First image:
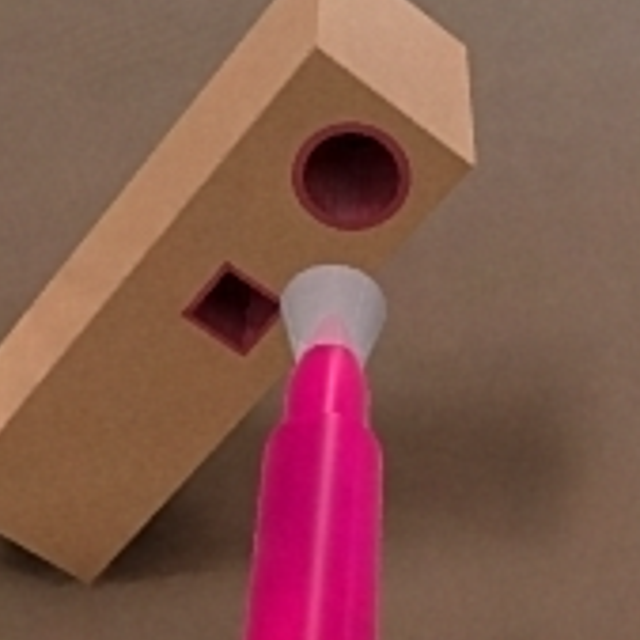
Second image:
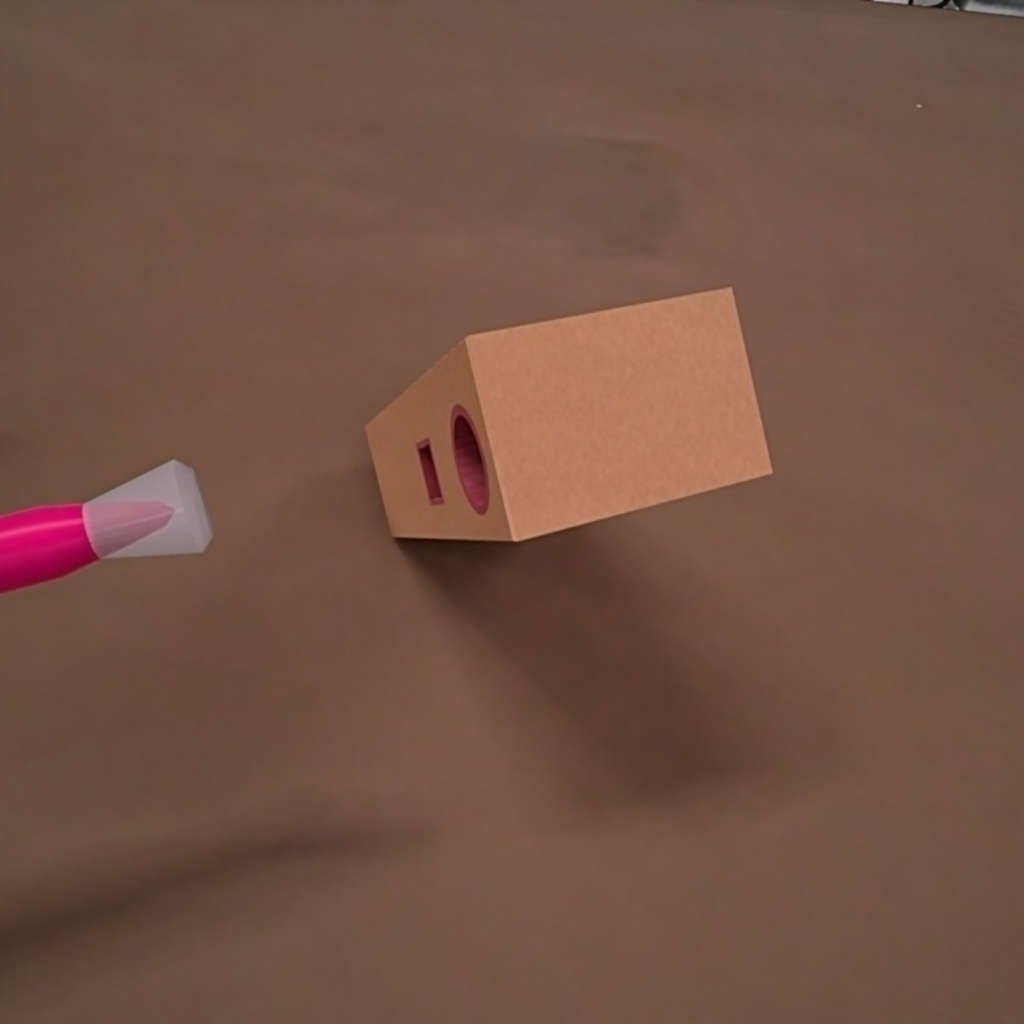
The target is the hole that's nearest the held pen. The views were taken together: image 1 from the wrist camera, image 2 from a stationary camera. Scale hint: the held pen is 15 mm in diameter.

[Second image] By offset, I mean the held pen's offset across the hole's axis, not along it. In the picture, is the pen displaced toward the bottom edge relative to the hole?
No
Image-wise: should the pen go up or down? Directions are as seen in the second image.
Down
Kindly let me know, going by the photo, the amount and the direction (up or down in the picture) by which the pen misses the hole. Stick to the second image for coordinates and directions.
Up, 3 mm
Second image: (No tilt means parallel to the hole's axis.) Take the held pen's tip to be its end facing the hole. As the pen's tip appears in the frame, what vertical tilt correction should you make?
Tip tilted down
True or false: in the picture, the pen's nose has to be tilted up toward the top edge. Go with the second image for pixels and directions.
False
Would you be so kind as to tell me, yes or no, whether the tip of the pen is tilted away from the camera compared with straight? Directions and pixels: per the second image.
No
